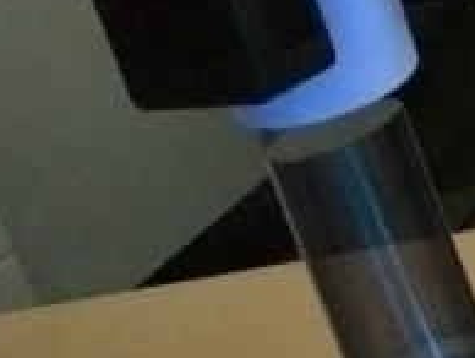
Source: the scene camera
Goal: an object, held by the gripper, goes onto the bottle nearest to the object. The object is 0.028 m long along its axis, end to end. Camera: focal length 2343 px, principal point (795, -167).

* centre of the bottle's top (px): (332, 129)
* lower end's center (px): (326, 86)
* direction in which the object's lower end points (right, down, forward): [0.22, 0.93, 0.28]
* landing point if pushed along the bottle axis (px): (340, 120)
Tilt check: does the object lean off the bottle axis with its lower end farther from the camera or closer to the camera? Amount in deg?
5.7° farther
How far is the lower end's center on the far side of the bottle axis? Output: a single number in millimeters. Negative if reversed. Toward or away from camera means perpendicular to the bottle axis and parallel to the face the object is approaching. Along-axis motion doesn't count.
1.7
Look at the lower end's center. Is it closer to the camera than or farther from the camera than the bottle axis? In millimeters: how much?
1.7 mm farther
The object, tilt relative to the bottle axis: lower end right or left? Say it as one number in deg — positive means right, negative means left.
-3.6
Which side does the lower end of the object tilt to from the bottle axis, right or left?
left
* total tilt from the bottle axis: 6.7°
